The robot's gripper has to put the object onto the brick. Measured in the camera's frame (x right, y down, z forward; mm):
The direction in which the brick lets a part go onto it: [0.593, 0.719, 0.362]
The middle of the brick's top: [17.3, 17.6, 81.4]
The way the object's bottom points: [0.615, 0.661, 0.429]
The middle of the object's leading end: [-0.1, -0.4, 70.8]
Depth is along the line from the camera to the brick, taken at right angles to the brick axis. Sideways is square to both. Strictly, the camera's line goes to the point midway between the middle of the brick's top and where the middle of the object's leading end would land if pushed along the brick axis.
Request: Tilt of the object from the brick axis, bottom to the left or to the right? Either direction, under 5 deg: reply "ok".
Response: ok
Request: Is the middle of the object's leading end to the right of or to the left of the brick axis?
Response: Left
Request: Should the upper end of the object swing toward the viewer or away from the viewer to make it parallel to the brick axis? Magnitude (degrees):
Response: Away, 4 deg
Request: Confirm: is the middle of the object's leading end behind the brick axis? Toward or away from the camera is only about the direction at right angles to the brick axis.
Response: No
